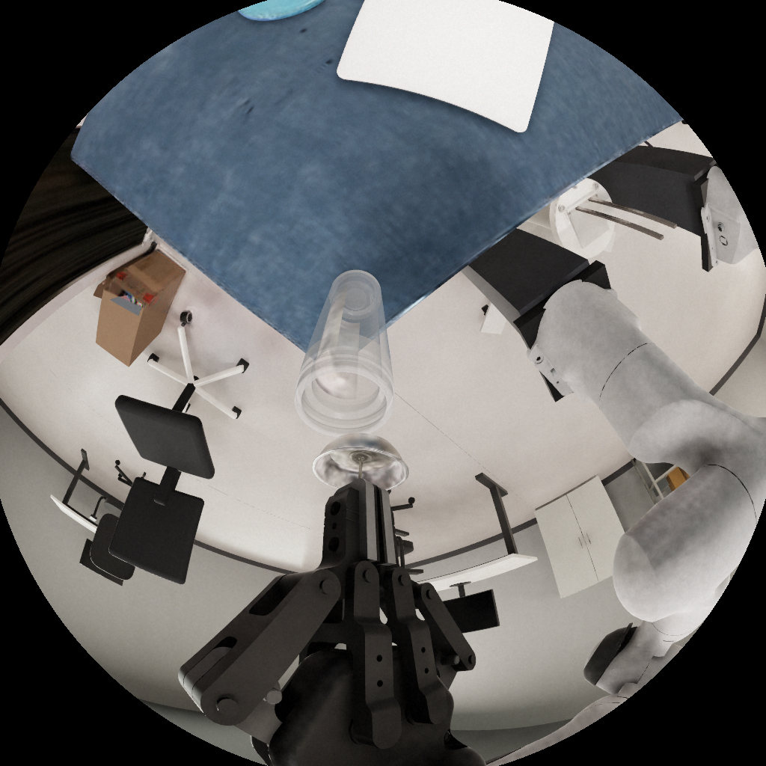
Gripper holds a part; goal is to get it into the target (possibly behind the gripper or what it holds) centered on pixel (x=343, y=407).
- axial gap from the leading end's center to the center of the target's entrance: 3.43 cm
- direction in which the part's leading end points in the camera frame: [0.01, -0.69, 0.73]

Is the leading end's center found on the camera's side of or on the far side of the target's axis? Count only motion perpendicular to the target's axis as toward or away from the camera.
camera's side

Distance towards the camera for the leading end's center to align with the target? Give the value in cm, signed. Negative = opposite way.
-0.38
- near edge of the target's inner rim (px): [343, 372]

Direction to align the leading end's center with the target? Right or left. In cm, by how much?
1.07 cm left

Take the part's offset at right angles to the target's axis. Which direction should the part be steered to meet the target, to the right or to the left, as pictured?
It should be steered to the left.
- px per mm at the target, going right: 1.6
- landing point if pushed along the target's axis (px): [361, 403]

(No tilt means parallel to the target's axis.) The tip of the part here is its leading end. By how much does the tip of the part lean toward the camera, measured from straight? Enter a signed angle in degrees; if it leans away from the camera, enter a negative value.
4°

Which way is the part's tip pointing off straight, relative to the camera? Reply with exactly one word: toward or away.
toward
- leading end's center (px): [361, 449]
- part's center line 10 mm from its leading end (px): [360, 465]
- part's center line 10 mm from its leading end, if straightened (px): [362, 465]
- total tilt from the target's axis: 5 deg
